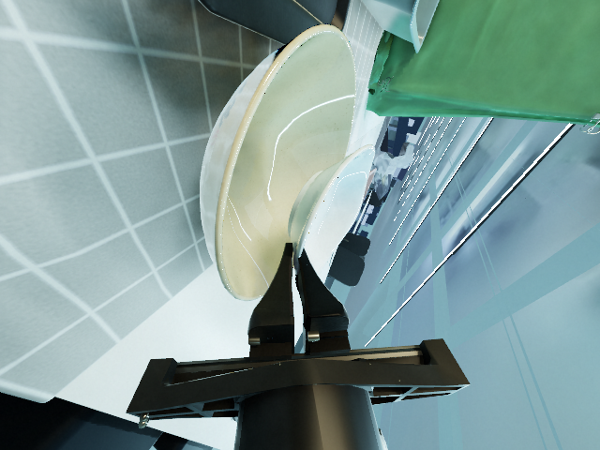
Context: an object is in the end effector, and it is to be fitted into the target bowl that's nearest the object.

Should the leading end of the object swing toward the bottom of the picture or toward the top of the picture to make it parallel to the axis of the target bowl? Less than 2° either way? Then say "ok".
down
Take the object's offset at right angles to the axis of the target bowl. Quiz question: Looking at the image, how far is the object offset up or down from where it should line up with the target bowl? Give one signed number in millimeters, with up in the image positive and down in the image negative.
-14 mm
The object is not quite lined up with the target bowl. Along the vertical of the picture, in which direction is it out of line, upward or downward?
Downward
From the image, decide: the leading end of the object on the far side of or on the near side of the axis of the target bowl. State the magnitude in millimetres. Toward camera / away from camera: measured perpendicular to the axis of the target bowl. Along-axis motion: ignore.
Unclear from this view: probably between 0 mm and 13 mm to the far side. I'd look again from closer, or from another side.
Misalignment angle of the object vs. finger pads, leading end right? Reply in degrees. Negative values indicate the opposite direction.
-50
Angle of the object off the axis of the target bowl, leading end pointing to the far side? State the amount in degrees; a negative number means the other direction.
7
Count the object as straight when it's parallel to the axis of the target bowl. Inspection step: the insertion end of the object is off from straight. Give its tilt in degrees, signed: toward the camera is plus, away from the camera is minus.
-7°
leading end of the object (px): (310, 207)
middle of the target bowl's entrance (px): (309, 191)
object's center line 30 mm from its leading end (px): (337, 220)
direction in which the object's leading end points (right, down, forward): [-0.81, -0.45, 0.39]
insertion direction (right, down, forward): [-0.87, -0.39, 0.29]
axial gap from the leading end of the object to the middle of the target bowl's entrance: 5 mm
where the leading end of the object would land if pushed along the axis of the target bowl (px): (306, 205)
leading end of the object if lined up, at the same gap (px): (314, 192)
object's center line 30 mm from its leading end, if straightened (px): (338, 218)
